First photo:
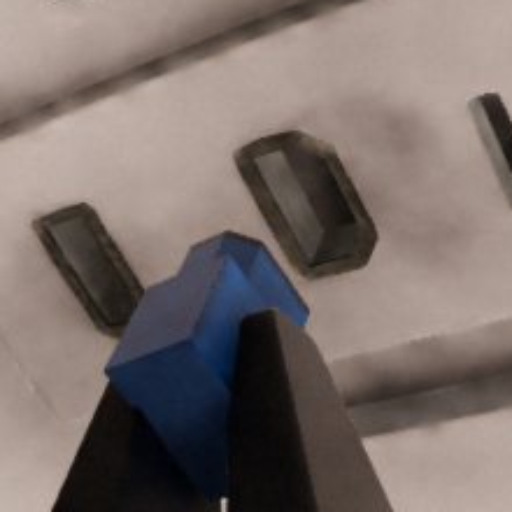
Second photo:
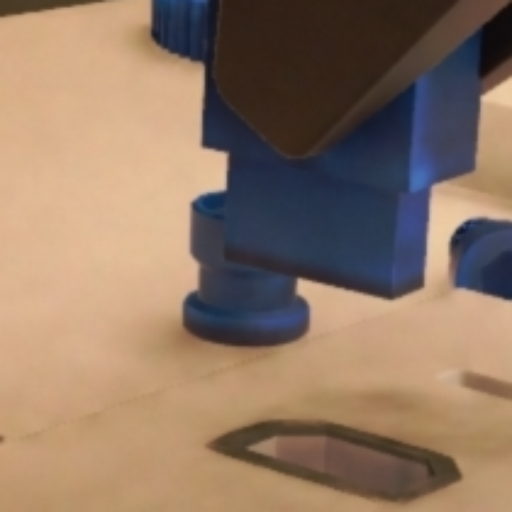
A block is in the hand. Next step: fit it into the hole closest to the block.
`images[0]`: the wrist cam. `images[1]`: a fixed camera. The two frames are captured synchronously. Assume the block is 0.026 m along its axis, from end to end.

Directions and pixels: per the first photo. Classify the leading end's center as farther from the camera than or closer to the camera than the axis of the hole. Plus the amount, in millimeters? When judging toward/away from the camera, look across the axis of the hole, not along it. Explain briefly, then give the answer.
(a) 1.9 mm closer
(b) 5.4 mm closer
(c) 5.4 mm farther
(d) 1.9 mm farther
The first photo: leading end at (258, 287), hole at (312, 205)
The second photo: leading end at (332, 270), hole at (344, 456)
Let g be the gap along the axis, d the offset away from the first photo's camera, and s the offset to the right in the first photo
s ≈ -2.1 mm
In the first photo it looks 12.0 mm out along the axis: 0.56 g + 0.83 d + 0.01 s = 12.0
In the second photo it looks 16.8 mm out along the axis: 0.94 g - 0.34 d + 0.05 s = 16.8
Solving: g = 18.7 mm, d = 1.9 mm
Answer: d
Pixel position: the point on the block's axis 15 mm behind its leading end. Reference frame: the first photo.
(225, 364)
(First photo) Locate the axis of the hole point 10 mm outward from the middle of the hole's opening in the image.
(294, 246)
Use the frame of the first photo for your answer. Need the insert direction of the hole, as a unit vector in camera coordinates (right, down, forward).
[0.24, -0.60, 0.76]
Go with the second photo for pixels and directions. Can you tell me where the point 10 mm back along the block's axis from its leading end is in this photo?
(339, 162)
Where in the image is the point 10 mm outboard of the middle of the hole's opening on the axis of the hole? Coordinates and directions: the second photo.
(349, 354)
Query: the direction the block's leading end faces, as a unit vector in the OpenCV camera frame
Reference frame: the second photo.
[-0.12, 0.93, 0.34]
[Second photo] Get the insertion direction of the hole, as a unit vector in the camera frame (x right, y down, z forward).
[-0.11, 0.93, 0.35]
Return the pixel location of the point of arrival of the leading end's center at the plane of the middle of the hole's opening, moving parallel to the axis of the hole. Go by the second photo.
(324, 462)
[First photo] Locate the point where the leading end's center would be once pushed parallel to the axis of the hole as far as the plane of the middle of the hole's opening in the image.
(293, 209)
